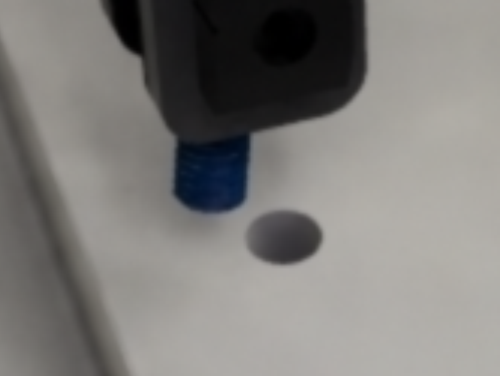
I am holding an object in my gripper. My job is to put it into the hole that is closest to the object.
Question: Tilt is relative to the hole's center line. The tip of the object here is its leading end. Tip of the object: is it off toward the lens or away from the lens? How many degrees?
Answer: Toward the lens, 11°

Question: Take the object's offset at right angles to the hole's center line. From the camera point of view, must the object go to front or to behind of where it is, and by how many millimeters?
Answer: To behind, 3 mm

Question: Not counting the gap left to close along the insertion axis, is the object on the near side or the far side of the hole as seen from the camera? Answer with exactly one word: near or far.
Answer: near

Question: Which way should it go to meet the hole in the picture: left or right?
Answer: Right

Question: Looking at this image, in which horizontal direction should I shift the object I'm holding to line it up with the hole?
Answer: To the right.

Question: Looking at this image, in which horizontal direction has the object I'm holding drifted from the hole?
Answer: To the left.
